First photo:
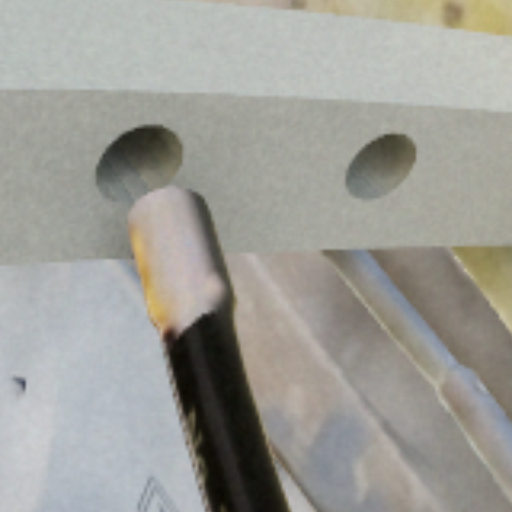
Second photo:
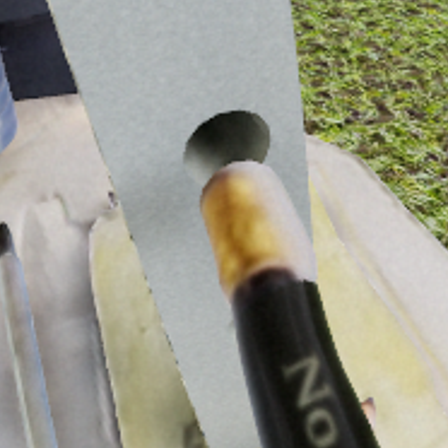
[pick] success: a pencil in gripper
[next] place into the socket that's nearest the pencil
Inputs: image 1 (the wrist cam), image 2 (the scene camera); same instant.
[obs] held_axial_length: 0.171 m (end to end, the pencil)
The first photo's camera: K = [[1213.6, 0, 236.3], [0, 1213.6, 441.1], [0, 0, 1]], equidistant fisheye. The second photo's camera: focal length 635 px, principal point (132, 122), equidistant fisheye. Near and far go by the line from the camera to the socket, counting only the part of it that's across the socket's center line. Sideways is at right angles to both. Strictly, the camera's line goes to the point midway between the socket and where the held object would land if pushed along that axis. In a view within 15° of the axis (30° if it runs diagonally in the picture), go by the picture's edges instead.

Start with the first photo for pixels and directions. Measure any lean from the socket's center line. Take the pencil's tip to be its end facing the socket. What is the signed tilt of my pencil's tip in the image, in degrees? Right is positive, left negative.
12°
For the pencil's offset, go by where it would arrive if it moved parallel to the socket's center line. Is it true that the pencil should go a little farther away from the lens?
No
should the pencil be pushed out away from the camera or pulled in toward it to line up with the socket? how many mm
pulled in toward the camera, 1.8 mm
